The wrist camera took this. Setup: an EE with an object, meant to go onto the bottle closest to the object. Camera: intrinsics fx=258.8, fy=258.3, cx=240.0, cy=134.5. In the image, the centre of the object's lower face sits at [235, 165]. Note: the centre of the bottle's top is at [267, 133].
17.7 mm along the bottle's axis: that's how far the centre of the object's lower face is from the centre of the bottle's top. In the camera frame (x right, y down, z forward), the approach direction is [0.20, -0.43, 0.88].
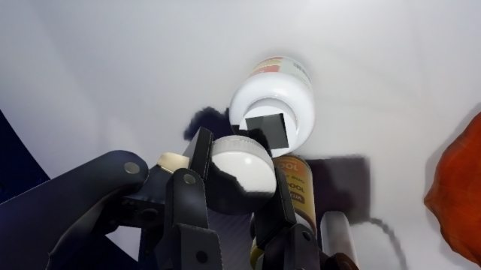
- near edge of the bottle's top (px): [276, 107]
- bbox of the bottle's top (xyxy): [238, 106, 296, 157]
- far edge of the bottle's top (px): [258, 156]
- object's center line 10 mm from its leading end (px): [235, 177]
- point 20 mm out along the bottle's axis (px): [262, 150]
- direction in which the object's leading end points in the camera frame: [0.00, -0.50, 0.87]
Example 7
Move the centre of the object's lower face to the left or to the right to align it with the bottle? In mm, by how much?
10.8 mm right
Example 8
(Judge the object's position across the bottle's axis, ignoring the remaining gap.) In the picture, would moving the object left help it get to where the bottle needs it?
No
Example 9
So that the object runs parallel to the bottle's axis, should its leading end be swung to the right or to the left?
right
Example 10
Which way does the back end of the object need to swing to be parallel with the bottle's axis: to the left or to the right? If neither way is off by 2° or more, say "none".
left
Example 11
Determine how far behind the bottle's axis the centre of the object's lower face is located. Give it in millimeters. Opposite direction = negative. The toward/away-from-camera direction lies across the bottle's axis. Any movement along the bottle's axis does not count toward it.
14.9
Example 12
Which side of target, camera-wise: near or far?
Far.
